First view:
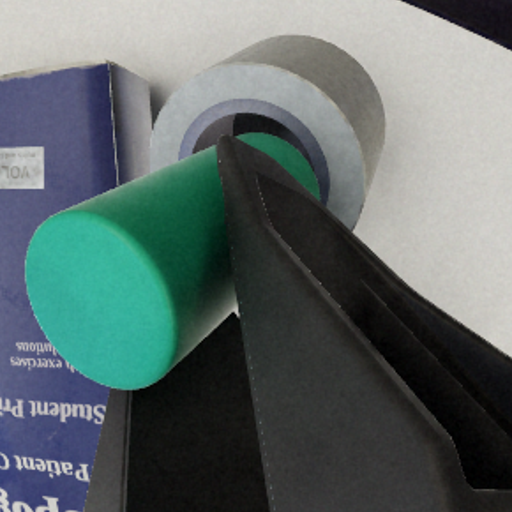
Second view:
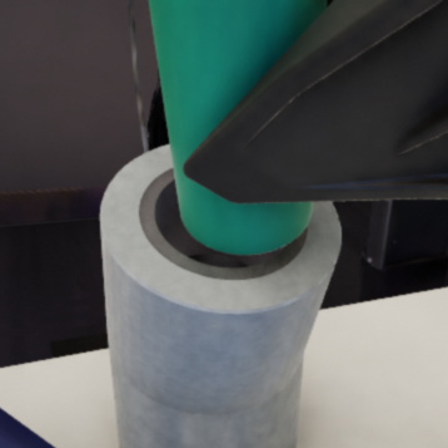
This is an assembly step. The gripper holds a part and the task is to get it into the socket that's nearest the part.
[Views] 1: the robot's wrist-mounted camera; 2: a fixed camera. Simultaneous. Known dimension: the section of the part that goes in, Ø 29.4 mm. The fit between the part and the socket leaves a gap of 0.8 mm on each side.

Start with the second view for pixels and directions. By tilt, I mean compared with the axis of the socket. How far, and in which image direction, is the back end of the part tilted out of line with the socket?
10° to the left

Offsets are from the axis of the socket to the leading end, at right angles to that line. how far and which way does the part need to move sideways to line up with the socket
4.5 mm left

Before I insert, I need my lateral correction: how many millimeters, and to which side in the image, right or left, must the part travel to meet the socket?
4.5 mm, left
